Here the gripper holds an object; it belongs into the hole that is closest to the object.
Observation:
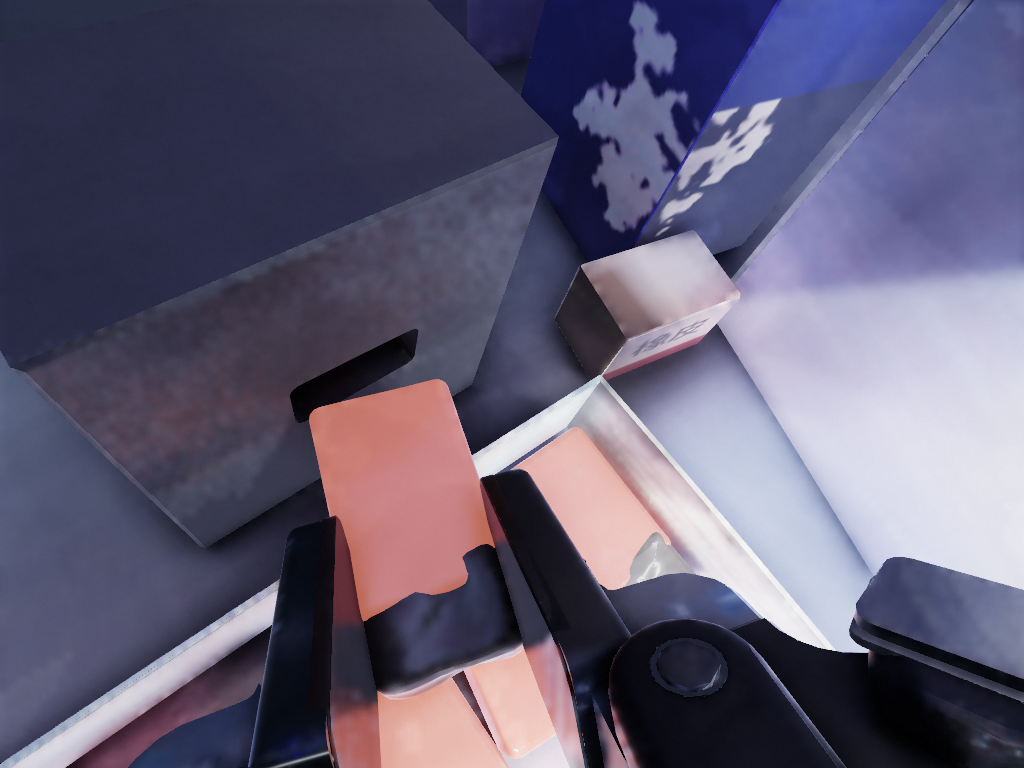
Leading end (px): (381, 404)
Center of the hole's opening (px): (358, 374)
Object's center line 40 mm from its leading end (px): (450, 650)
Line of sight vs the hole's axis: 66.9°
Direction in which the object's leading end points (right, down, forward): [-0.33, -0.83, 0.45]
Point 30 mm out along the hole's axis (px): (464, 517)
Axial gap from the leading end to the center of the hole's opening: 6.5 mm
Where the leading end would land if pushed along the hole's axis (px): (359, 375)
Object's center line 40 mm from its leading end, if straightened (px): (530, 605)
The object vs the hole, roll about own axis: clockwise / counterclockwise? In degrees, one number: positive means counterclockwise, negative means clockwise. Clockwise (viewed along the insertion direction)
7.4
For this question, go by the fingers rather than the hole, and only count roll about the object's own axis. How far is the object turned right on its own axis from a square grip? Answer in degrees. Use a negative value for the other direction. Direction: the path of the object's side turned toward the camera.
0.4
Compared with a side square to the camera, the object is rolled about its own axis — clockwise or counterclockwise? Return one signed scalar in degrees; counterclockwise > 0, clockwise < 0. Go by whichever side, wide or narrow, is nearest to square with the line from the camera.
0.4
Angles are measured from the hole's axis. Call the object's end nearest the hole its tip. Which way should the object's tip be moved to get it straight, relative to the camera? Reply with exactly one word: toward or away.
toward
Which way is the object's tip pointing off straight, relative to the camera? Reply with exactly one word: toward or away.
away
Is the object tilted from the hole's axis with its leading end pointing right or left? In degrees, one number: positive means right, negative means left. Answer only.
17.9
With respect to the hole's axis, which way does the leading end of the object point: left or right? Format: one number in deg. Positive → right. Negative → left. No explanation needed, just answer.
17.9
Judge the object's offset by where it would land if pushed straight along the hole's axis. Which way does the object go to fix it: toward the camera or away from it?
Toward the camera, 0.8 mm.
